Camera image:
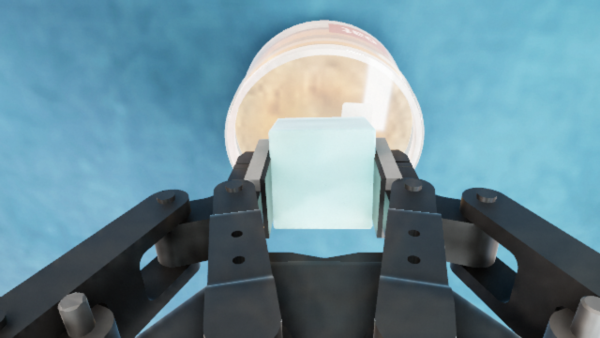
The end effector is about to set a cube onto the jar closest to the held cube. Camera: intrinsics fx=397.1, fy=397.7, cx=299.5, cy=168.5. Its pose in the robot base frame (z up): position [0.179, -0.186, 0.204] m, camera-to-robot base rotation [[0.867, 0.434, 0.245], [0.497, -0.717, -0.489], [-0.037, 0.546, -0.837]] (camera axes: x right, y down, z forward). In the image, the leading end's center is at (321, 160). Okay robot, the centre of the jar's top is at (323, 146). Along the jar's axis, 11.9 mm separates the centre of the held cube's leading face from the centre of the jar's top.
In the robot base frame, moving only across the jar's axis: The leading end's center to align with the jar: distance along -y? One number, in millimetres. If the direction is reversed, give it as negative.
0

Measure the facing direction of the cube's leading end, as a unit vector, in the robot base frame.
[0.16, -0.27, -0.95]

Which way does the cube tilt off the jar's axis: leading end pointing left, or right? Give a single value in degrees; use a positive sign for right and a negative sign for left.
0

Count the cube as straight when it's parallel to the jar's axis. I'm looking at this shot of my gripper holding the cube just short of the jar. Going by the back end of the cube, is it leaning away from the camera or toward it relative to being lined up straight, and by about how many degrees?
Toward the camera, 18°

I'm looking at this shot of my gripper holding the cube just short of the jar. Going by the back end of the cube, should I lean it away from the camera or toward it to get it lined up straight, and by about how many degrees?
Away from the camera, 18°

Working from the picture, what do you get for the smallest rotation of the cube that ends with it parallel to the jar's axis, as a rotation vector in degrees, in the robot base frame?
[15, 9, 0]

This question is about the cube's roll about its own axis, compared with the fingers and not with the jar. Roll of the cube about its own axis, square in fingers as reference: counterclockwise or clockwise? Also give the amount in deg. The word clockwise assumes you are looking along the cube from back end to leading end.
0 degrees

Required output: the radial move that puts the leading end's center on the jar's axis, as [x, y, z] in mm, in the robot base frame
[0.7, 0.5, 0.0]
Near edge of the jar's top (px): (321, 46)
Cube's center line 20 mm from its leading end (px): (322, 173)
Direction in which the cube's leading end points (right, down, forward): [0.04, -0.26, 0.97]
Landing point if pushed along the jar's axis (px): (321, 146)
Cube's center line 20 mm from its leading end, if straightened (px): (322, 188)
